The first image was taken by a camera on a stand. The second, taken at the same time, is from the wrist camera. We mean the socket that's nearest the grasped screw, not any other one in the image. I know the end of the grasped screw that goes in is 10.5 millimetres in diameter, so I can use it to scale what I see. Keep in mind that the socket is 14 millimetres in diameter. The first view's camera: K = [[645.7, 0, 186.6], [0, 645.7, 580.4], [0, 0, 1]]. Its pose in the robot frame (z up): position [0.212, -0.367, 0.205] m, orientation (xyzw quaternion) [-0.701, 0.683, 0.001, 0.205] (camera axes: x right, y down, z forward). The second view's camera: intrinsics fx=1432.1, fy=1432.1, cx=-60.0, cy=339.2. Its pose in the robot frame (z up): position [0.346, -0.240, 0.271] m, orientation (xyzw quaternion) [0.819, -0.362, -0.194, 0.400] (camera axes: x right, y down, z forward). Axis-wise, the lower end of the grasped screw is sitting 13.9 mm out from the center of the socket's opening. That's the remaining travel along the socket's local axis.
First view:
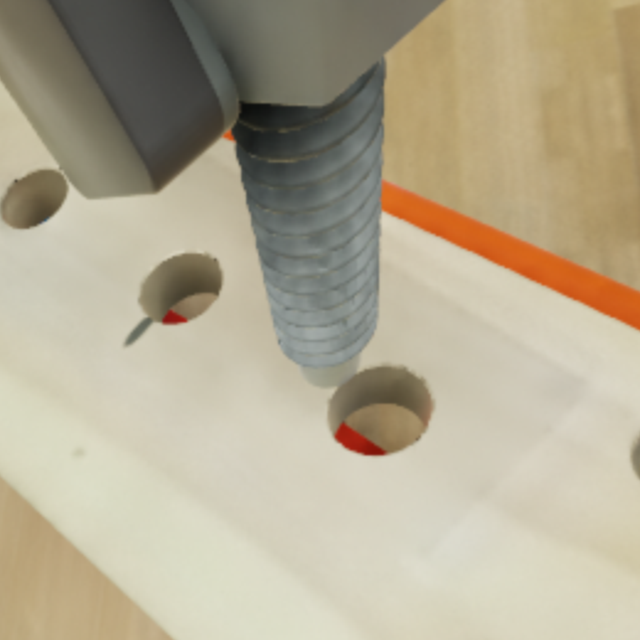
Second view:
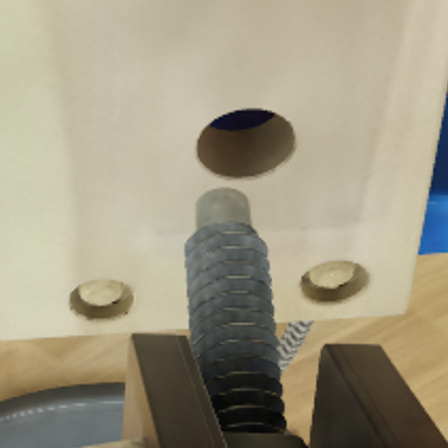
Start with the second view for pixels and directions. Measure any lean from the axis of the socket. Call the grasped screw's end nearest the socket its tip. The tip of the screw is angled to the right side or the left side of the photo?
It is angled to the right side.

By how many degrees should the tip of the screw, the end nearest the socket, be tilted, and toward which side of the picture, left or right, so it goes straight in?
2° to the left

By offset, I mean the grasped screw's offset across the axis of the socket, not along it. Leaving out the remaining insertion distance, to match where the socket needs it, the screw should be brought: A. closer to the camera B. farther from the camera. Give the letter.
B

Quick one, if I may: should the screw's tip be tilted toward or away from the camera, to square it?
Away

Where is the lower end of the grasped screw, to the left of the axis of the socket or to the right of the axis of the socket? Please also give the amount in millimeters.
4 mm left

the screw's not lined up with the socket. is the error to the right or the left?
to the left

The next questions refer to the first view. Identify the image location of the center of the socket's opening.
(378, 409)

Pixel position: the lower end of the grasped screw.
(329, 362)

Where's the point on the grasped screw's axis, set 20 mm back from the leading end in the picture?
(318, 243)

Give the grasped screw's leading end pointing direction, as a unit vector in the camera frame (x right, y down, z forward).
[0.26, 0.23, 0.94]

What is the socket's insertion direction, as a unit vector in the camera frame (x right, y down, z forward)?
[0.28, 0.29, 0.92]

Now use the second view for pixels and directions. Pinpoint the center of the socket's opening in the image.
(245, 145)

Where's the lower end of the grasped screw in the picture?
(221, 202)

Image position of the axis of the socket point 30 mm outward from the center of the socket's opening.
(268, 307)

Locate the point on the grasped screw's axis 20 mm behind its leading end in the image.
(232, 322)

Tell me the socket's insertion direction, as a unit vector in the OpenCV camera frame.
[0.03, -0.80, 0.61]

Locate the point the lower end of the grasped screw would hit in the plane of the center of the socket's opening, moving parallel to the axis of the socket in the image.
(212, 131)

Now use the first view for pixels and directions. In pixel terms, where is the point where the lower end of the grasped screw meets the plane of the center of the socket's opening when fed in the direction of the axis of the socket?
(337, 421)

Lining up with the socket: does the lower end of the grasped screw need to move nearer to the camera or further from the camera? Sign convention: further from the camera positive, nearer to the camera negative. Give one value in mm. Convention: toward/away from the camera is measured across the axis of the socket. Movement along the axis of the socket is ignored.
1

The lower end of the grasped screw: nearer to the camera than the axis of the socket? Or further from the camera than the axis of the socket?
Nearer

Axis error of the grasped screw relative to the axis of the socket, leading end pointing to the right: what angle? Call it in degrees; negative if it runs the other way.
-1

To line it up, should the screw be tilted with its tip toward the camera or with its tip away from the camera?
Tilt it 3° with its tip toward the camera.

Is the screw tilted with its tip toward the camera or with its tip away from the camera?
It's tilted 3° with its tip away from the camera.
